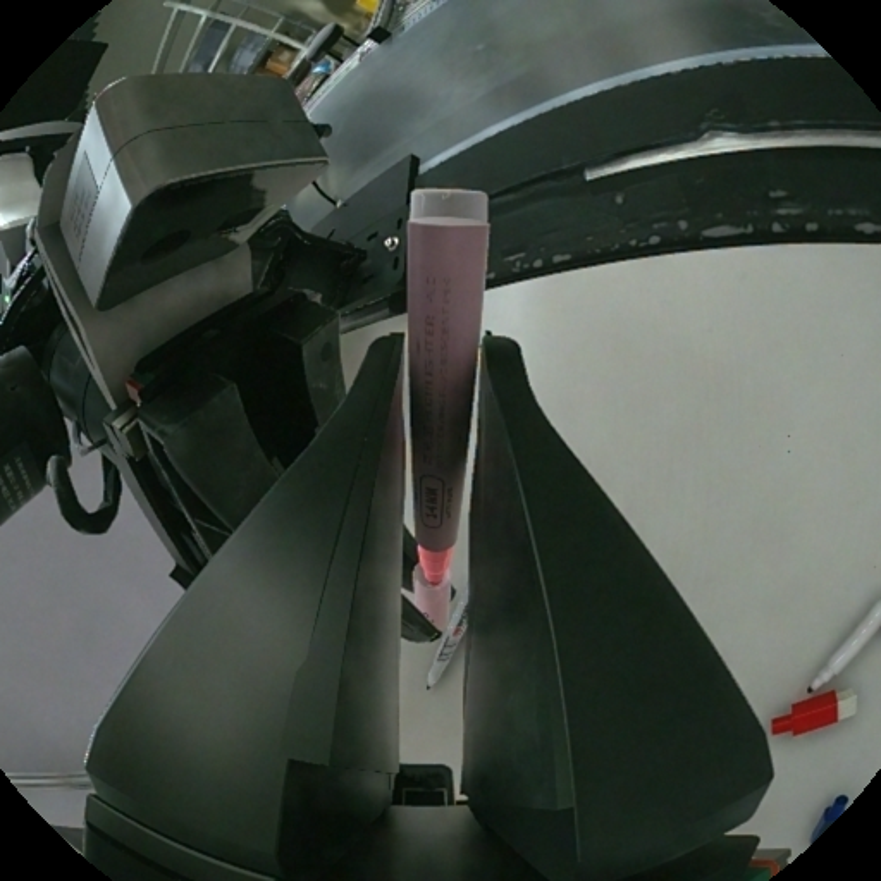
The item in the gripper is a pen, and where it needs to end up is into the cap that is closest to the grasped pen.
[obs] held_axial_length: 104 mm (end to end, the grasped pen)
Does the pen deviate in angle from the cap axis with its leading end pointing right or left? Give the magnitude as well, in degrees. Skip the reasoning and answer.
0°
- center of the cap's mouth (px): [432, 573]
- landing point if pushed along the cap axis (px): [433, 588]
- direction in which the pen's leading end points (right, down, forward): [-0.03, 0.77, 0.64]
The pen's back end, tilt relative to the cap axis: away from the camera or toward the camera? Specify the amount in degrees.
away, 1°
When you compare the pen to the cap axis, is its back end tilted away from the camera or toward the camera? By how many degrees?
away, 1°
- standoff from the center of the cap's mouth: 3 mm
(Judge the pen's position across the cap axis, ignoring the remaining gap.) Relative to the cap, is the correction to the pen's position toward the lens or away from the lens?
Away from the lens
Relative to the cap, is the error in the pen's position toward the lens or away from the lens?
Toward the lens
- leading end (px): [433, 584]
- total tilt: 1°
